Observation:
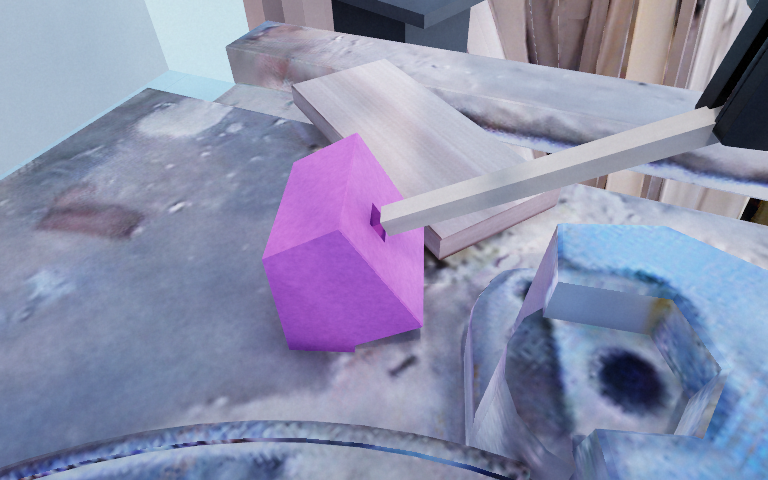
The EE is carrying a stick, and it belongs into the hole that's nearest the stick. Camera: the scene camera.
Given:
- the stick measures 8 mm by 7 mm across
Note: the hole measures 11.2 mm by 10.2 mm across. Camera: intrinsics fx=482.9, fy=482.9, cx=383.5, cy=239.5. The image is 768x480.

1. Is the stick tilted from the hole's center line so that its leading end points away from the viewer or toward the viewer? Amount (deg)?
Toward, 4°
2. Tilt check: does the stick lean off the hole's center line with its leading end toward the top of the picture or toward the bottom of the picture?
Up
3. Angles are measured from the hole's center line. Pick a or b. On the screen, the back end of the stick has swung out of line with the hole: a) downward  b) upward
a
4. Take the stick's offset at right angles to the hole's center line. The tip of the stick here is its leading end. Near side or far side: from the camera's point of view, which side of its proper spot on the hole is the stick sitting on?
Near side
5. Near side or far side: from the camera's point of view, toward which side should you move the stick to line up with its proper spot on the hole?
Far side
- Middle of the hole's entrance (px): (378, 222)
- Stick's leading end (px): (385, 221)
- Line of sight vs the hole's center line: 67°
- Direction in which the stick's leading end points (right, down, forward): [-0.91, 0.26, 0.33]
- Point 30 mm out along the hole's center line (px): (456, 192)
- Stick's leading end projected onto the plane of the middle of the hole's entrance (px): (373, 225)
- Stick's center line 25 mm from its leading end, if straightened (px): (452, 195)
